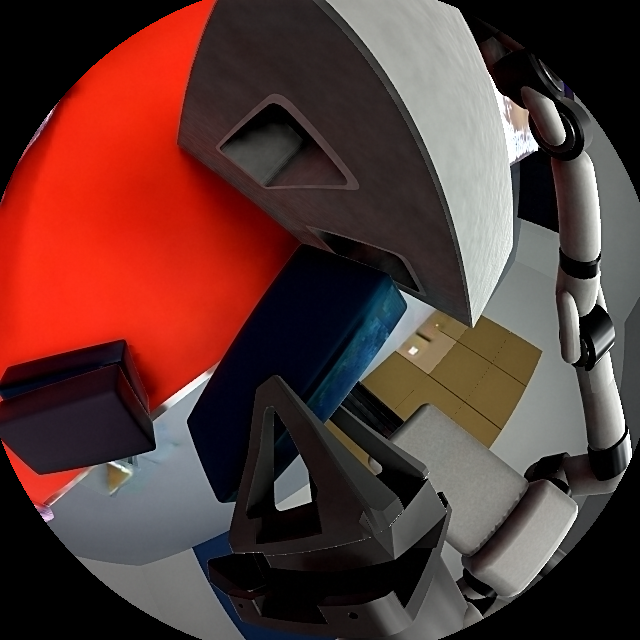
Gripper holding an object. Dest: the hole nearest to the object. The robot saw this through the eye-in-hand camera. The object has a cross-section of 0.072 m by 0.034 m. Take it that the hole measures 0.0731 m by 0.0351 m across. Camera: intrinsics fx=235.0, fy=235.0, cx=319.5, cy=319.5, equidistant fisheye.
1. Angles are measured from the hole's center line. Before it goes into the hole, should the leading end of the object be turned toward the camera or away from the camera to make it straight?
toward
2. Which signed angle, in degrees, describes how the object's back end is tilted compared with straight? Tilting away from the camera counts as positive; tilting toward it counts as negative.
-3.2°
